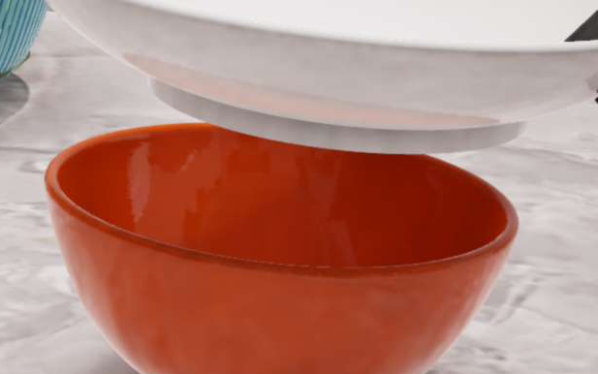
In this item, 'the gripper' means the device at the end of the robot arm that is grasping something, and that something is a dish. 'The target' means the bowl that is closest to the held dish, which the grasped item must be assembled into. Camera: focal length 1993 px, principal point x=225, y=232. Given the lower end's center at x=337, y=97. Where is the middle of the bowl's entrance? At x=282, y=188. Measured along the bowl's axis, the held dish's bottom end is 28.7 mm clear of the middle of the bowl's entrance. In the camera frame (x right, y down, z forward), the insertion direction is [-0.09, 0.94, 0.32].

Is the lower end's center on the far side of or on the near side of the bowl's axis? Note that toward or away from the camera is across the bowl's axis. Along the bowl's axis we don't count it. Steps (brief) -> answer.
Lower end at x=337, y=97, bowl at x=282, y=188
Gap along the axis ≈ 28.7 mm
Pushed straight in, it lands at x=324, y=216
Its miss has a component of 23.8 px to the near side
Scale that way ≈ 1.26 px/mm
Offset = 23.8 / 1.26 = 18.9 mm
Answer: Near side
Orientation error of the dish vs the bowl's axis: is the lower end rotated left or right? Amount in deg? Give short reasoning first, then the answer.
Lower end at x=337, y=97
20 mm back along its center line: x=347, y=12
If it were straight, that would be at x=347, y=12
The difference has a component of 0.6 px right
At about 4.44 px/mm, that's 0.6 / 4.44 = 0.1 mm
Its tail end leans asin(0.1 / 20) = 0° that way
Answer: 0°
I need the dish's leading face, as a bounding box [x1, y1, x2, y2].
[146, 50, 528, 154]
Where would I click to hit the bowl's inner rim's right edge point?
x=508, y=212
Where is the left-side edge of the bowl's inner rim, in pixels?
x=58, y=164
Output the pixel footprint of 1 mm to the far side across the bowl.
1.2
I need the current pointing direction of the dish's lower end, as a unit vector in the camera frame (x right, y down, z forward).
[-0.10, 0.94, 0.32]
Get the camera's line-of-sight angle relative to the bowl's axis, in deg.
73
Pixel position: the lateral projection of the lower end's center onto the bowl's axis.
x=294, y=73
